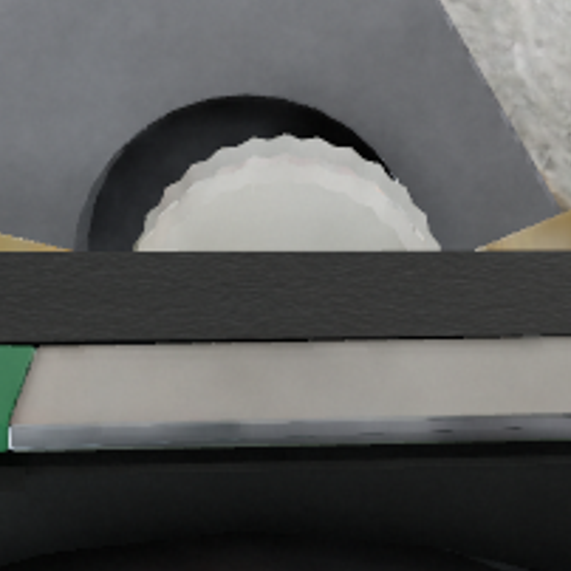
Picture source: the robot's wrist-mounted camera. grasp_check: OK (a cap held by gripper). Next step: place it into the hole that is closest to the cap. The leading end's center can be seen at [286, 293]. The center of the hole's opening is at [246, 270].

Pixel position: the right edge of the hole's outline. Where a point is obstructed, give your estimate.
[422, 270]

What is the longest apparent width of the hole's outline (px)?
351 px

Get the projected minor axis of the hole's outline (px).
345 px

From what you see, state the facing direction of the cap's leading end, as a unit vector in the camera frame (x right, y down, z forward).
[0.03, -0.02, 1.00]

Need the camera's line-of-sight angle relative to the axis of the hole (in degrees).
9°

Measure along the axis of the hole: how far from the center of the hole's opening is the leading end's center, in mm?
Unclear when looking along the axis: about 0 to 13 mm. A side view would settle it.

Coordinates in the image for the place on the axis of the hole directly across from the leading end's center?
[246, 271]

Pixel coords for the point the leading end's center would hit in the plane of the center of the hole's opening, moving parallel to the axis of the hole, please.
[286, 291]

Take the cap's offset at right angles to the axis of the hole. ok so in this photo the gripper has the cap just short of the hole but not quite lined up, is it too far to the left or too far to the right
too far to the right

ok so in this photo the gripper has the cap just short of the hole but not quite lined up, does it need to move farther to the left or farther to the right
farther to the left

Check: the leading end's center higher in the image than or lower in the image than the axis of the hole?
lower

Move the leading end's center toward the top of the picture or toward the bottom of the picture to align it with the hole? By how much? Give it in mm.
up, 2.3 mm
